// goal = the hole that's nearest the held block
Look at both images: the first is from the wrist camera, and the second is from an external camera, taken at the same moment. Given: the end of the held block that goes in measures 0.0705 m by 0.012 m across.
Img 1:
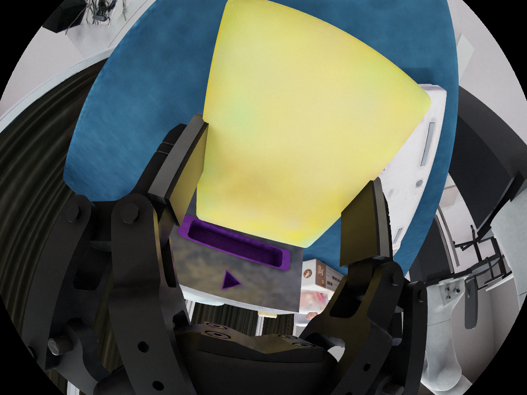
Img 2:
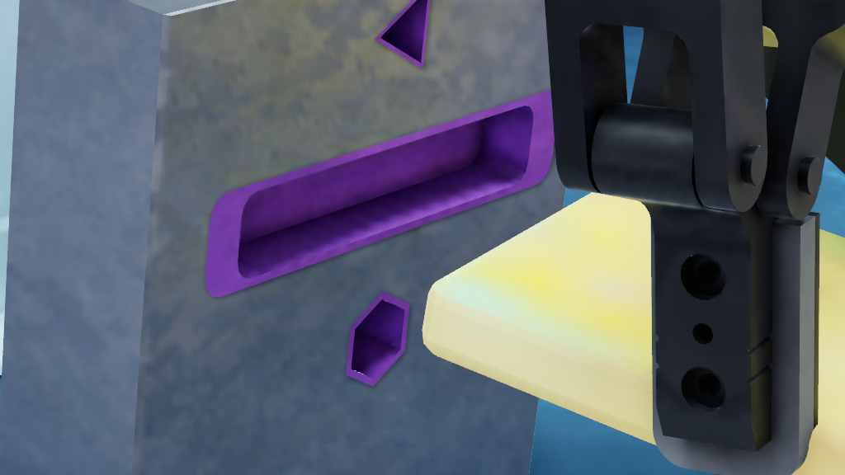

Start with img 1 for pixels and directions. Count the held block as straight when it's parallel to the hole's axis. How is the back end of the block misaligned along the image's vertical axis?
Tilted up

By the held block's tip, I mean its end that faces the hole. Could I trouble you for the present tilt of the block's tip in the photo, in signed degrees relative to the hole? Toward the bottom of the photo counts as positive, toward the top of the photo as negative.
+5°

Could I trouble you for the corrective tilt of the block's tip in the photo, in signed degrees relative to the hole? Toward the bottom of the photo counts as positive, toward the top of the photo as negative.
-5°

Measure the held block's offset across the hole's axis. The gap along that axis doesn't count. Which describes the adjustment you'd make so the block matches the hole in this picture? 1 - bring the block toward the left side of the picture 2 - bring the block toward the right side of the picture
1

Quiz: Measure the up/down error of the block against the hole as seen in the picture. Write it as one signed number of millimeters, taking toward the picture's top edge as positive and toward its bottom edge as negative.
+0.7 mm

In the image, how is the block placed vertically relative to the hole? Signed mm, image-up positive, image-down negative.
+0.7 mm

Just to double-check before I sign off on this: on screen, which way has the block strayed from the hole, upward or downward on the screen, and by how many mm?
Upward, 0.7 mm

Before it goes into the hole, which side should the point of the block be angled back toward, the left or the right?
It should be angled back toward the left.

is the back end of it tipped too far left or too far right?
left

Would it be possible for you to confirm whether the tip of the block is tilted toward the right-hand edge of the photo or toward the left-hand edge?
It is tilted toward the right-hand edge.
